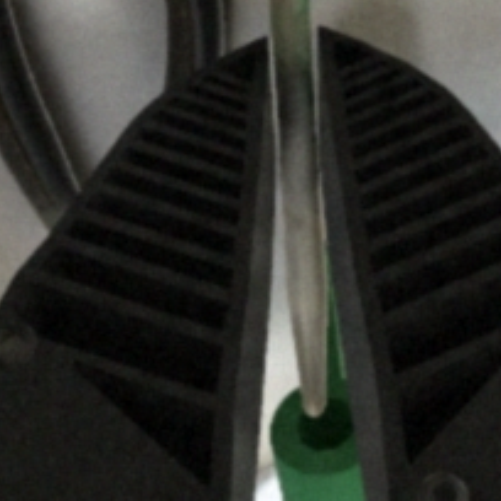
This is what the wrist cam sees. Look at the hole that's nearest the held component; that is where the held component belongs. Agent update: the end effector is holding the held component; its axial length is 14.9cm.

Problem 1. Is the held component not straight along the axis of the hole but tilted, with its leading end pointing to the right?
no
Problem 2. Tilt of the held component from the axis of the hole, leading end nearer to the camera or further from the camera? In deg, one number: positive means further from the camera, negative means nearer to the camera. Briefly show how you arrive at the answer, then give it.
If it were straight, the held component would be seen about 42° from end-on
It's seen about 27° from end-on
Its back end leans 42 - 27 = 15° nearer to the camera, so its leading end points further from the camera
So: 15
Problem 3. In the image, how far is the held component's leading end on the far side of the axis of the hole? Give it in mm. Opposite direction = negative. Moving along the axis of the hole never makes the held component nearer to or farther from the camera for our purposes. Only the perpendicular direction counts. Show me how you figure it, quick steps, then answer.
Leading end at (314, 405), hole at (326, 423)
Gap along the axis ≈ 9.2 mm
Pushed straight in, it lands at (320, 441)
Its miss has a component of 16.2 px nearer to the camera
Scale that way ≈ 4.54 px/mm
Offset = 16.2 / 4.54 = 3.6 mm
So: -3.6
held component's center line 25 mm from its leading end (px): (309, 329)
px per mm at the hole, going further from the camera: 4.4
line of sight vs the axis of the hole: 41°
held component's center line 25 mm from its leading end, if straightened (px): (295, 299)
